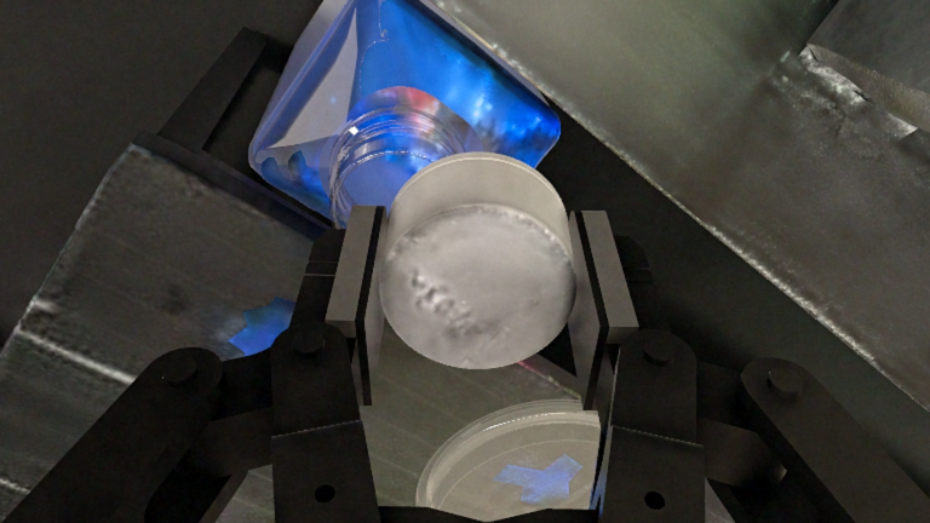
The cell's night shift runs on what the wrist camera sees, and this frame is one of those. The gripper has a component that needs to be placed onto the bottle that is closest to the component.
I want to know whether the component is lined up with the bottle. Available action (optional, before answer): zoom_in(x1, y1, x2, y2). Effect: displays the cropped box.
zoom_in(280, 0, 700, 420)
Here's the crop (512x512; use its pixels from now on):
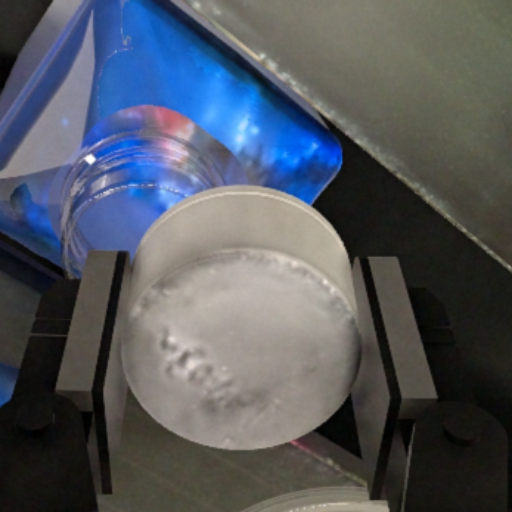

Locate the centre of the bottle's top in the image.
(145, 259)

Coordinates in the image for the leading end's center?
(240, 288)

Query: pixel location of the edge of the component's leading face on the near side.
(230, 184)

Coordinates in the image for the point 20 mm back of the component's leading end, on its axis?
(240, 347)

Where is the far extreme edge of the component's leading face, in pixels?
(249, 378)

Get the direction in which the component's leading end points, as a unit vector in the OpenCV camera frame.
[0.01, -0.52, 0.86]

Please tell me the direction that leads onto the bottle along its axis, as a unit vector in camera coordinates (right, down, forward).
[-0.10, -0.51, 0.86]

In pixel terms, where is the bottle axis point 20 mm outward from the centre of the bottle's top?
(147, 309)

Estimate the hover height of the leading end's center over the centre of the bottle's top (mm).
17.7 mm

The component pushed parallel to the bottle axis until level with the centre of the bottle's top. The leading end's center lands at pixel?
(230, 246)

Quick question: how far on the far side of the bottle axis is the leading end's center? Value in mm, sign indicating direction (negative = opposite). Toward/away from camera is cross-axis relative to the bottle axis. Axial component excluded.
-0.4
